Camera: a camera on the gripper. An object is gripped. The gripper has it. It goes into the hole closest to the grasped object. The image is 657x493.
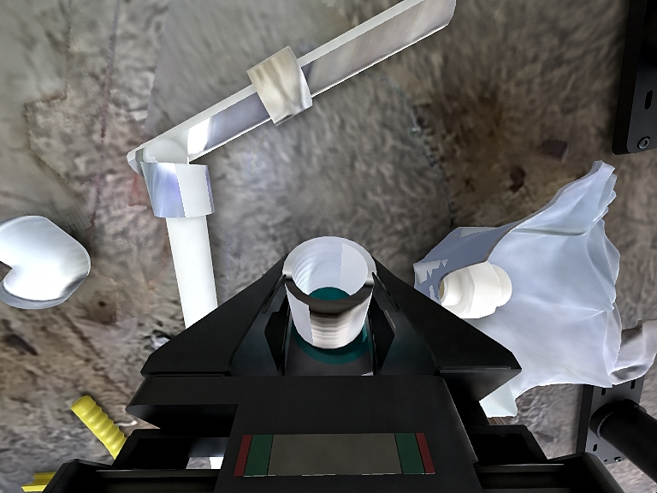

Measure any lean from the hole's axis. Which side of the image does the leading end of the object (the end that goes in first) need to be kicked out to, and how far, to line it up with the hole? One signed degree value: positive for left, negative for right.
3°
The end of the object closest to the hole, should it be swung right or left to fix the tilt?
It should be swung left.
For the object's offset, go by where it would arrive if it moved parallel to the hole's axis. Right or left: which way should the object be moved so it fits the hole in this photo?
right
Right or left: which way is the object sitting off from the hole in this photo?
left
